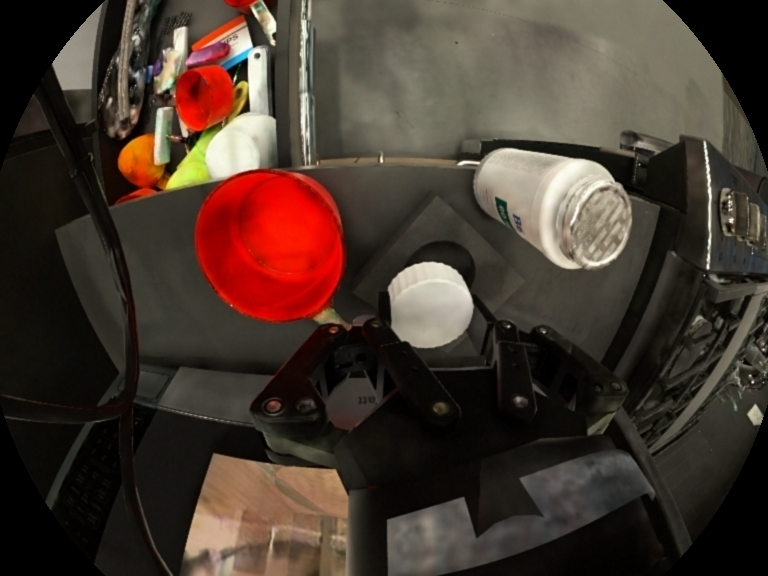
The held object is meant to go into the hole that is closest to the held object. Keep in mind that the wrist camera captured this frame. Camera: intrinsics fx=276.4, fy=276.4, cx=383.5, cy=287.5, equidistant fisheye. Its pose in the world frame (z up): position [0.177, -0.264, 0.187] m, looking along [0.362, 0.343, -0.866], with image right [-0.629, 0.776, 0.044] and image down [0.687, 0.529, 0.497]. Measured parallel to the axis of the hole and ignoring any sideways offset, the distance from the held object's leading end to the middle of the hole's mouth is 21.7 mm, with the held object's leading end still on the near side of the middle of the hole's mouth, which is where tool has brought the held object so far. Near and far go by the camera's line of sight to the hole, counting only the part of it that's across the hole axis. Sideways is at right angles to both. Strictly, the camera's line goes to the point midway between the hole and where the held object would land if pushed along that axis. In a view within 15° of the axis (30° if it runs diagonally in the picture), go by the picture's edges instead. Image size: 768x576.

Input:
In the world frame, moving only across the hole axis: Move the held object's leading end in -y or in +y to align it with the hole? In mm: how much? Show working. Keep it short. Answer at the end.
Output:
Move right ≈ 13.3 mm, along [-0.89, 0.45, 0.00]
Move away from the camera ≈ 1.6 mm, along [0.45, 0.89, 0.00]
y: 13.3 × 0.45 + 1.6 × 0.89 = 7.4 mm
=> +y, 7.4 mm

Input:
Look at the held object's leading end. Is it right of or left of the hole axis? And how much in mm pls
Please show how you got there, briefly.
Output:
Leading end at [426, 298], hole at [439, 276]
Gap along the axis ≈ 21.7 mm
Pushed straight in, it lands at [421, 281]
Its miss has a component of 19.3 px left
Scale that way ≈ 1.45 px/mm
Offset = 19.3 / 1.45 = 13.3 mm
=> Left, 13.3 mm

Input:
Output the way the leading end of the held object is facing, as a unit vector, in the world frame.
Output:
[-0.05, -0.02, -1.00]

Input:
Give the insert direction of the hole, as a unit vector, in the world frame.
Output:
[0.00, 0.00, -1.00]

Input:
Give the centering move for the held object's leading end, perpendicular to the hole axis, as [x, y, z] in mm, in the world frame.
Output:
[-11.1, 7.5, 0.0]

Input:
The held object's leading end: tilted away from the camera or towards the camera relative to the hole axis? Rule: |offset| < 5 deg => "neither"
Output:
neither

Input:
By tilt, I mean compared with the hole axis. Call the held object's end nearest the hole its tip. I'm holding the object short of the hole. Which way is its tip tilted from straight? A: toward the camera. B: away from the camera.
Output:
A
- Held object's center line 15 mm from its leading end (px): [430, 313]
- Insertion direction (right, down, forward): [-0.04, -0.50, 0.87]
